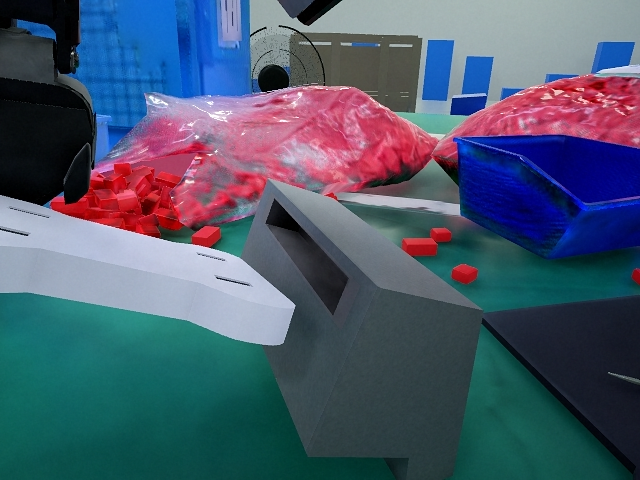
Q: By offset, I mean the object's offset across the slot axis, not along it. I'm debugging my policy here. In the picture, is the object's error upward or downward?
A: Downward
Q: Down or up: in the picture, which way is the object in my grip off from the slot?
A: down
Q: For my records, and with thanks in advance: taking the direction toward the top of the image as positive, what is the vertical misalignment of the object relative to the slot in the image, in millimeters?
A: -17 mm
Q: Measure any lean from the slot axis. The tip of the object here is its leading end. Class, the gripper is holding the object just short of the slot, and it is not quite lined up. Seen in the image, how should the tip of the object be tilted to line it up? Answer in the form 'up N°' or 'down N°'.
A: up 2°
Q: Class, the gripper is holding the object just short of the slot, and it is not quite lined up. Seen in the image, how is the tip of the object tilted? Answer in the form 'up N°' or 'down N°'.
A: down 2°
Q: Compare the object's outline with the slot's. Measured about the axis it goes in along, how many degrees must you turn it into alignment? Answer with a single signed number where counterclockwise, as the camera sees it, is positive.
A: -12 degrees
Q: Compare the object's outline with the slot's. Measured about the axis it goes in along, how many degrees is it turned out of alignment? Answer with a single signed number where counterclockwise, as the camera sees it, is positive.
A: +12 degrees
